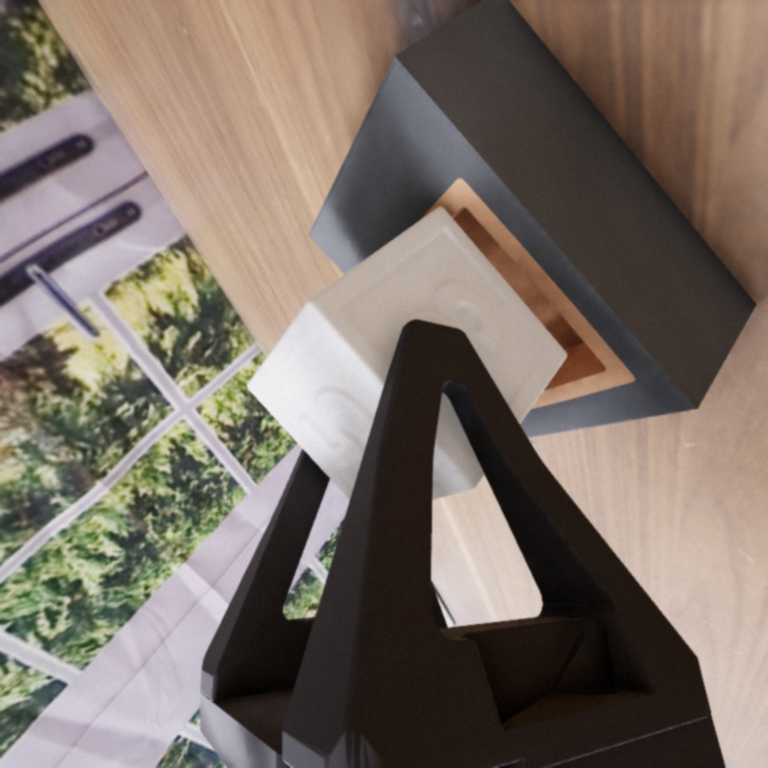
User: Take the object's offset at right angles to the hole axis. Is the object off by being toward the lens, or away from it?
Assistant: Toward the lens, 1.6 mm.
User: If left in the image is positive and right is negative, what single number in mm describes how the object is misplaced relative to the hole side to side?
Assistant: +6.4 mm
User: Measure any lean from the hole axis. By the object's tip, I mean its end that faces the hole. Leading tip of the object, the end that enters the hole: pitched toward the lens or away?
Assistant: Away
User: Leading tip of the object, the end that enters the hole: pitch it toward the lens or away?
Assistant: Toward the lens
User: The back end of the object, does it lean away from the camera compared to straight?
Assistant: No
